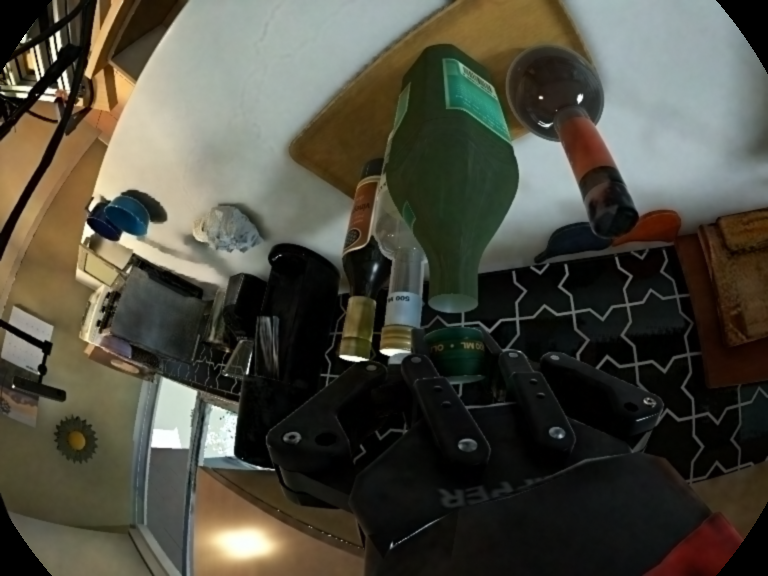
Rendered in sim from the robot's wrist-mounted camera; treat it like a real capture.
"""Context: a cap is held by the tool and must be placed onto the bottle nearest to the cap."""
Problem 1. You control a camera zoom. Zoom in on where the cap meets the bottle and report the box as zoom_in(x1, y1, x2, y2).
zoom_in(390, 280, 510, 400)
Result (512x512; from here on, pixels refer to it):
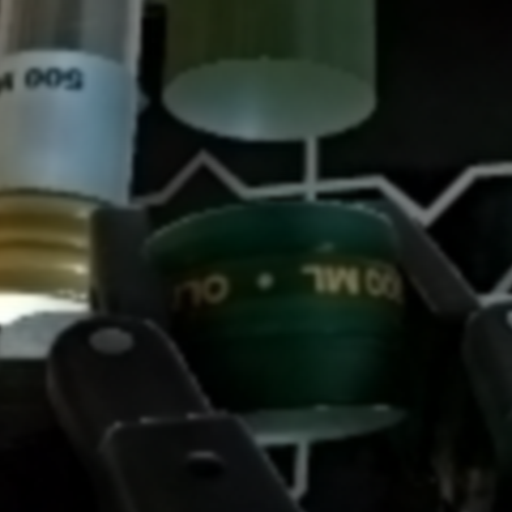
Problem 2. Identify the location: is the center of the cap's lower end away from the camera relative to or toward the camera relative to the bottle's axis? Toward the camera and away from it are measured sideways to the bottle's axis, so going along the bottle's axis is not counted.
Away
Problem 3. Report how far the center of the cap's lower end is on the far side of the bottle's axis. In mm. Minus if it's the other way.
9.3
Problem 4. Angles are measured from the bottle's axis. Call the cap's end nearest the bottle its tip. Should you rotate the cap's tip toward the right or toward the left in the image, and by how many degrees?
Toward the right, 6.5°
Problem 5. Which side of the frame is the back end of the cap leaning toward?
Right
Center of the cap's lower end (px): (268, 238)
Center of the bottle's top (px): (269, 102)
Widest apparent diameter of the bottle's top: 215 px
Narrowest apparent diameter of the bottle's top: 83 px
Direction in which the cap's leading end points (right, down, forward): [0.00, -0.90, 0.44]
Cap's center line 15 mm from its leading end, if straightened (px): (262, 360)
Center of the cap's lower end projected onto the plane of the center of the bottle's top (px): (272, 131)
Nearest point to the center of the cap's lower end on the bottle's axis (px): (265, 214)
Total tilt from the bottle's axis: 6.5 degrees
